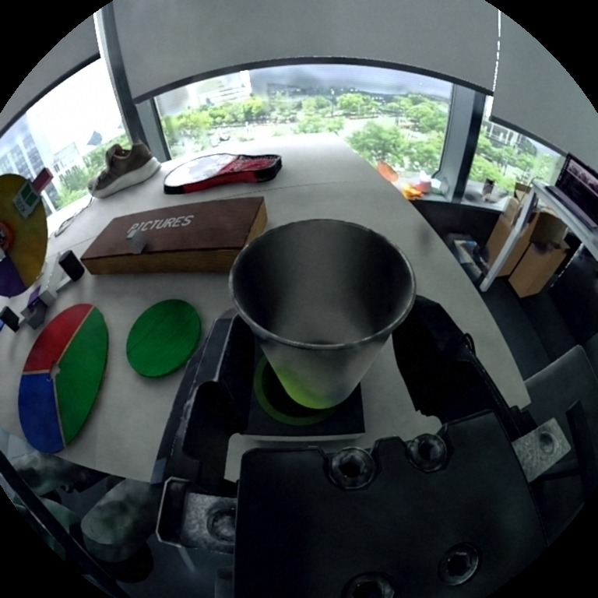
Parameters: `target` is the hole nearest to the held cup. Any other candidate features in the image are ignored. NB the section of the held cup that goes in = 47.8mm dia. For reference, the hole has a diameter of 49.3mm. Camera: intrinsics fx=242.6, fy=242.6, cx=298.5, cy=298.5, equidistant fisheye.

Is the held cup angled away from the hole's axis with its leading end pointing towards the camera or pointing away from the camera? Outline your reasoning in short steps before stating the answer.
If it were straight, the held cup would be seen about 21° from end-on
It's seen about 24° from end-on
Its tail end leans 24 - 21 = 3° away from the camera, so its leading end points towards the camera
=> towards
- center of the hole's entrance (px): [300, 378]
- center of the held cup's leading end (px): [319, 373]
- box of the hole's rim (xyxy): [261, 343, 340, 417]
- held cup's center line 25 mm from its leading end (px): [320, 353]
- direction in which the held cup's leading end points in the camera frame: [0.05, 0.66, 0.75]
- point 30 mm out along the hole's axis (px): [297, 359]
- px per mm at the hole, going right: 1.6
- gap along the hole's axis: 7.4 mm
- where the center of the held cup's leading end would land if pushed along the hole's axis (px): [319, 377]
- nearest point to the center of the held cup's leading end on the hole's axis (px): [299, 374]
